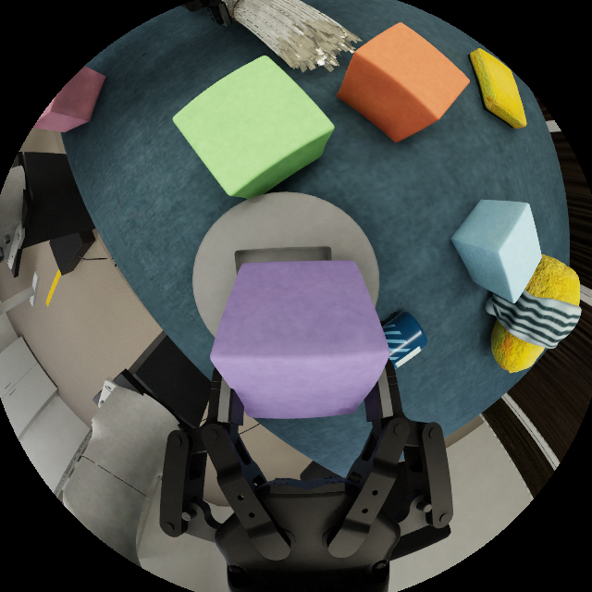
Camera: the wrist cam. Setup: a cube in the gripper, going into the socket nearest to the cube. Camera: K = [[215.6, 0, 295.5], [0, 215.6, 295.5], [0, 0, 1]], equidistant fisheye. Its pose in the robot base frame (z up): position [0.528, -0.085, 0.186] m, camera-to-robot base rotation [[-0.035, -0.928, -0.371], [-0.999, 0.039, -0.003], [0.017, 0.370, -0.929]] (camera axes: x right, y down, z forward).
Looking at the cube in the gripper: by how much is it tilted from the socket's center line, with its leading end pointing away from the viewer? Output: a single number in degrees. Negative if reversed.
-18.0
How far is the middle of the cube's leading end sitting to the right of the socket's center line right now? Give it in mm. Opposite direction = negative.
+10.7
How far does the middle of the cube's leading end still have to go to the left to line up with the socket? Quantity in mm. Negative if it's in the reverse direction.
+10.7
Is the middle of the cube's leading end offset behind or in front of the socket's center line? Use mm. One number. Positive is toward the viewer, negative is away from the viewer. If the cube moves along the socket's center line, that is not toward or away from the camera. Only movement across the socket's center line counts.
+0.3
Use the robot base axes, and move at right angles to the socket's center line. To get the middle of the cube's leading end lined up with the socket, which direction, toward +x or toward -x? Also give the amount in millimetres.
+x, 0.2 mm
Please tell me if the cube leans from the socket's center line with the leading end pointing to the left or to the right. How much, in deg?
Right, 0.2°
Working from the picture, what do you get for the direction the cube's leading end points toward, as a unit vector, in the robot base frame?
[0.31, -0.02, -0.95]
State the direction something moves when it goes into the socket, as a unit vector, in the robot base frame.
[0.00, 0.00, -1.00]
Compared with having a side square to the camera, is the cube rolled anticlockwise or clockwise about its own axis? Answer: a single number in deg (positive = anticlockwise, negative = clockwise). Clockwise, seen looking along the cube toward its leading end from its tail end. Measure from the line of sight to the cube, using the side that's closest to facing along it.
-0.5
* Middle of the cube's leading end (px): (299,302)
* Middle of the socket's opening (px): (284,294)
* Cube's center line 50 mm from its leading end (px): (301,364)
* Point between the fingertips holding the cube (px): (303,357)
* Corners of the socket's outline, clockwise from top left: (234,250), (331,246), (329,332), (245,334)
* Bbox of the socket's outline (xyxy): [234, 246, 331, 334]
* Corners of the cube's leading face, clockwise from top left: (241,261), (354,259), (342,333), (257,335)
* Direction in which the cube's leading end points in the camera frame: [-0.01, -0.64, 0.77]
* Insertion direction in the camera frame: [-0.02, -0.37, 0.93]
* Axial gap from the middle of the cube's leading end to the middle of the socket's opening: 17.8 mm
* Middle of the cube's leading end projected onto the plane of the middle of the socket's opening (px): (298,293)
